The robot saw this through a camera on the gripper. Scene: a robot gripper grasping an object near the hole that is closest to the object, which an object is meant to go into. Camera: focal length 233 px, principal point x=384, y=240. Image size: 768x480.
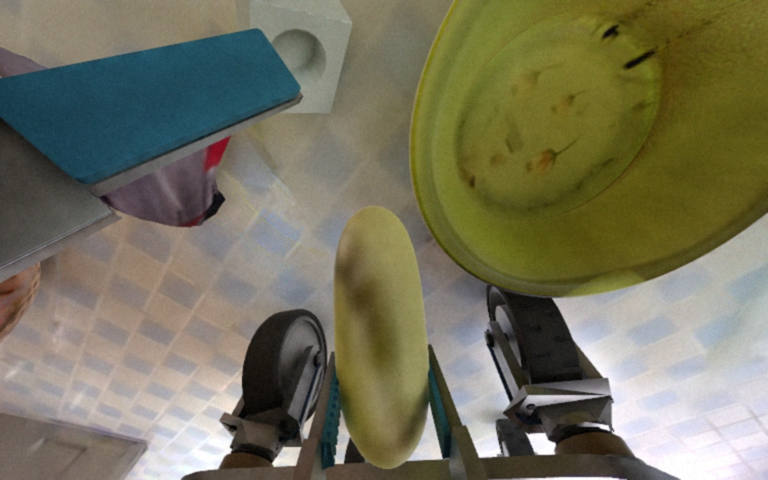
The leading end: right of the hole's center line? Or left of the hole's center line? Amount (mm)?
0 mm

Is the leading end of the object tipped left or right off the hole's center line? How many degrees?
22° right

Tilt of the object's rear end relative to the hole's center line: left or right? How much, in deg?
22° left
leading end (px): x=372, y=207
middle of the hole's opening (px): x=298, y=62
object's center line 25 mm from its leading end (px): x=374, y=244
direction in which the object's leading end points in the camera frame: [-0.08, -0.98, 0.20]
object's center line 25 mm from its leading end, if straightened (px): x=389, y=240
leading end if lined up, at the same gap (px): x=372, y=207
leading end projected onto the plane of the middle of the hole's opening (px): x=298, y=63
